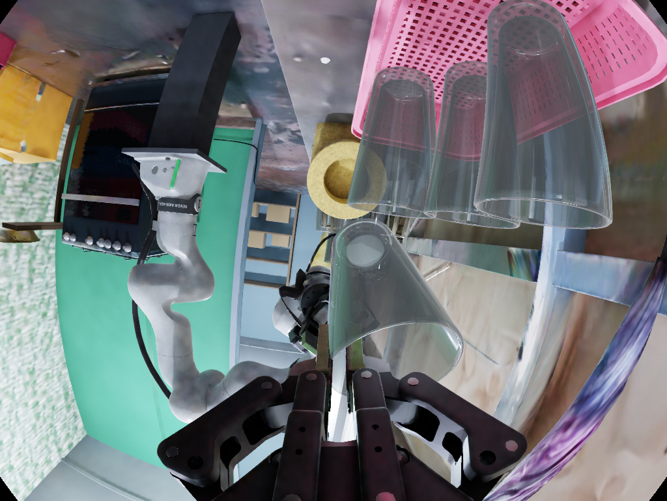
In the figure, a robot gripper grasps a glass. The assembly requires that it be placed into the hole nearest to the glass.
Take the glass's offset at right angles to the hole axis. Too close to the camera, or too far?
Too far.

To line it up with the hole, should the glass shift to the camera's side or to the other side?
the camera's side

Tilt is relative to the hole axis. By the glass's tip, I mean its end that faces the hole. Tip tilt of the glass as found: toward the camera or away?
As found, the tip is tilted 6° toward the camera.
